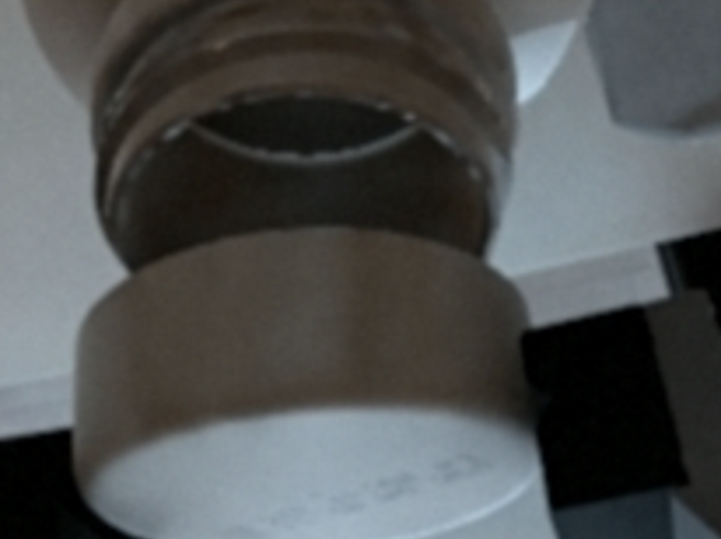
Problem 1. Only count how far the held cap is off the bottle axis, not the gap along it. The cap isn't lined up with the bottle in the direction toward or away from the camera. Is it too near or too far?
Too far
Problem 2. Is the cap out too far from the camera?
Yes
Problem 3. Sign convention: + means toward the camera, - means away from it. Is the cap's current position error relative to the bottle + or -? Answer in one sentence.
The error is -.
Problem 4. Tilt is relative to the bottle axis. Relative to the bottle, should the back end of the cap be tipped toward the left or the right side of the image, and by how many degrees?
Toward the left side, 3 degrees
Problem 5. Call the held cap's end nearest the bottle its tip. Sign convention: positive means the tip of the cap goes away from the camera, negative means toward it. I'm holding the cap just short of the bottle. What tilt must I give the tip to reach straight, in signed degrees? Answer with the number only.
9
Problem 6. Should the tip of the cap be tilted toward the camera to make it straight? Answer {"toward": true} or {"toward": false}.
{"toward": false}
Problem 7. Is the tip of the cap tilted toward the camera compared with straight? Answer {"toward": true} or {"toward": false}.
{"toward": true}
